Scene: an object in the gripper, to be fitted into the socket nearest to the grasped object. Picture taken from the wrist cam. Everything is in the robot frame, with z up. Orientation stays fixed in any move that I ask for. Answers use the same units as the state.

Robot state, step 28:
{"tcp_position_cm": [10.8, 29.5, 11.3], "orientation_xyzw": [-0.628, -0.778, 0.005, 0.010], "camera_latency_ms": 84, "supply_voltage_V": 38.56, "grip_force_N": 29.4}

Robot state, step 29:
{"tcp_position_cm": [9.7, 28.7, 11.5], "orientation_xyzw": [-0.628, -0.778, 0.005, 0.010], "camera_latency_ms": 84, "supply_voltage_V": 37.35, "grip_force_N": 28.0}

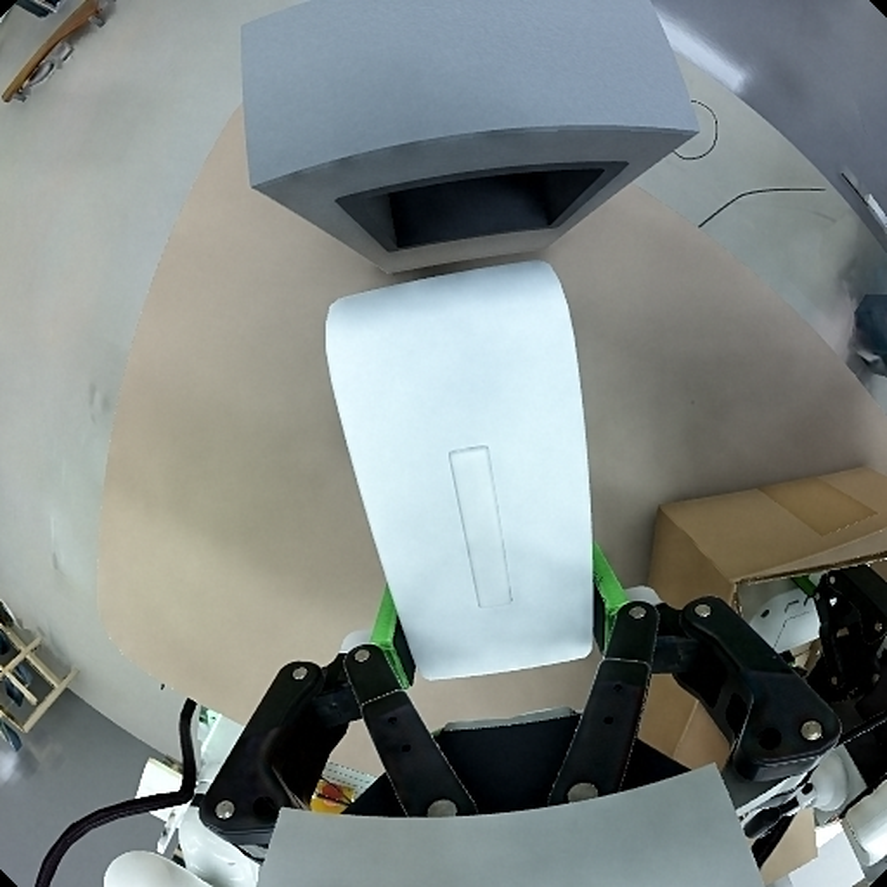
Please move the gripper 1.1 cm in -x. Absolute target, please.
[8.6, 28.7, 11.5]
